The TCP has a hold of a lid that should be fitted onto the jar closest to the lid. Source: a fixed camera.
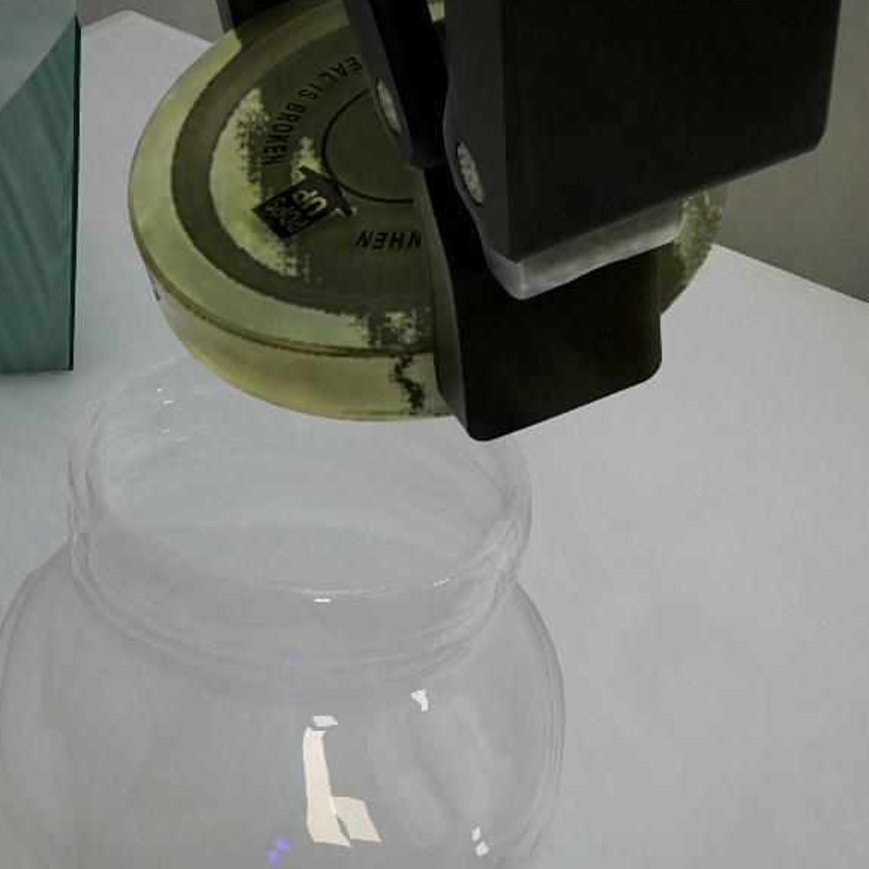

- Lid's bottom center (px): (435, 206)
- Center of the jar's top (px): (304, 451)
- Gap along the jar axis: 46.6 mm
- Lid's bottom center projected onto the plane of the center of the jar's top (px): (390, 539)

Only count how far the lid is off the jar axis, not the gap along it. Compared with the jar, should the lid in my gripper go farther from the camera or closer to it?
It should go farther from the camera.

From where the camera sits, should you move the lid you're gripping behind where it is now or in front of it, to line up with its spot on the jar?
Behind

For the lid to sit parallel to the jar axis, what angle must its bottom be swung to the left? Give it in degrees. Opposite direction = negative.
16.7

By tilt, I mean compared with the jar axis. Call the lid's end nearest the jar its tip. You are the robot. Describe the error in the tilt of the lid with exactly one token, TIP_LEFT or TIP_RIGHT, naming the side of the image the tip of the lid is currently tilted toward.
TIP_RIGHT

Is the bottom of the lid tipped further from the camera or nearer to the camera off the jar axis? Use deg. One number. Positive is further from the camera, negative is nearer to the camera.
15.2

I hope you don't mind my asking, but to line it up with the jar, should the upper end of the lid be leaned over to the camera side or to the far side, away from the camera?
Far side
